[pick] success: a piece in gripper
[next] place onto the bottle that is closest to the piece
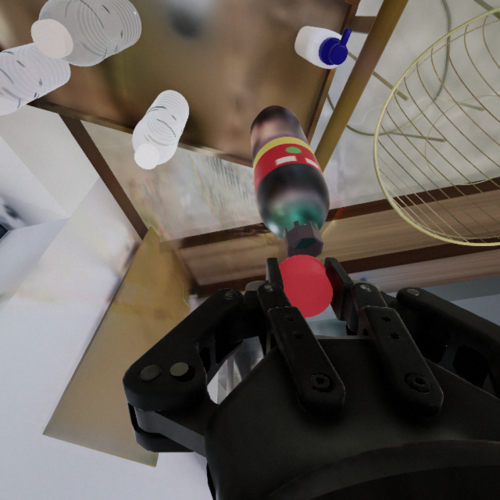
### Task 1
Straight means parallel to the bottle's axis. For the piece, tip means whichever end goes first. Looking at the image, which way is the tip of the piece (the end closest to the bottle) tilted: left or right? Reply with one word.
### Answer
left

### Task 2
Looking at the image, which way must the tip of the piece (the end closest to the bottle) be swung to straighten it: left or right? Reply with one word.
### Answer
right

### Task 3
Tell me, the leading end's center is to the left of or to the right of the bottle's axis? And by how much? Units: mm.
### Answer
left, 7.4 mm

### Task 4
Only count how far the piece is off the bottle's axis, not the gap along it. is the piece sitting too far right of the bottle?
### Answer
no

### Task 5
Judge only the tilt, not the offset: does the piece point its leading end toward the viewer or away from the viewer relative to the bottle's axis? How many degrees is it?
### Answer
away, 21 deg

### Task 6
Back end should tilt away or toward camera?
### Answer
away

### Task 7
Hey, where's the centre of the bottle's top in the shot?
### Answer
(304, 249)

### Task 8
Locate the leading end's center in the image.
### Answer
(300, 278)

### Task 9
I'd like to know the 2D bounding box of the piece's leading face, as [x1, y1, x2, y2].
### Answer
[273, 254, 326, 300]

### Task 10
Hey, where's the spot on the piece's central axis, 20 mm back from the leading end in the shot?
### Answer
(306, 295)

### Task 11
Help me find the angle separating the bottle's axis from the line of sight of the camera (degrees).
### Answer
46 deg

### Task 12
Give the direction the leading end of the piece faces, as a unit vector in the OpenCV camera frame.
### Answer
[0.01, -0.39, 0.92]

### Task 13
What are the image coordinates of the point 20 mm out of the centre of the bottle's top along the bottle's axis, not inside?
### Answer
(310, 271)

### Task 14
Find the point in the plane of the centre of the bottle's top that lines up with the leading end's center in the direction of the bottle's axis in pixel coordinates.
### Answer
(293, 250)

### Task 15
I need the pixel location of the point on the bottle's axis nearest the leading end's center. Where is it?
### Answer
(312, 277)
